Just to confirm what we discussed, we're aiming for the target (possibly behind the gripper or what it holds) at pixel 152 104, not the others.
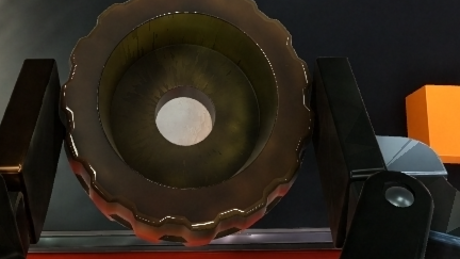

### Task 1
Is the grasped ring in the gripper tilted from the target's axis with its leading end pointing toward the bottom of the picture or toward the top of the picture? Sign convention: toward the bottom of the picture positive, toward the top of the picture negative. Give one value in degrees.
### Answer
5.3

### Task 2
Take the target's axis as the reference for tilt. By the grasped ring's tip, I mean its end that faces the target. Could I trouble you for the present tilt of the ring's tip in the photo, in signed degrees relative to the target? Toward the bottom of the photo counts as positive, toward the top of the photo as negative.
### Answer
+5.3°

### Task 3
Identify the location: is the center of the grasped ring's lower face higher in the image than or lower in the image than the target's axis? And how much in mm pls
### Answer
lower, 7.1 mm

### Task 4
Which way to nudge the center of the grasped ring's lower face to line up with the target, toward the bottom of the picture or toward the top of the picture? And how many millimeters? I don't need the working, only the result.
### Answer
up, 7.1 mm

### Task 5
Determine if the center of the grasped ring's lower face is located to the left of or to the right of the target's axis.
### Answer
right

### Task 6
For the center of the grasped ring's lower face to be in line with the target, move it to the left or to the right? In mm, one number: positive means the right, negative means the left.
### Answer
-8.9

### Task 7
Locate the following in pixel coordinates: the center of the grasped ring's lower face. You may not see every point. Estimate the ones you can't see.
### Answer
(183, 125)

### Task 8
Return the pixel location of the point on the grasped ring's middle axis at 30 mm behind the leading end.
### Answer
(187, 97)

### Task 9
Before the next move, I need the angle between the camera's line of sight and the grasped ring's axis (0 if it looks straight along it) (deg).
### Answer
12.2 deg

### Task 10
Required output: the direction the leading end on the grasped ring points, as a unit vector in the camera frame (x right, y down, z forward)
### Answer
[-0.02, 0.38, 0.93]

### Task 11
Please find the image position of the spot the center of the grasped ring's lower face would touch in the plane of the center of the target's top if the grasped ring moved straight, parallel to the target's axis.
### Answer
(183, 129)
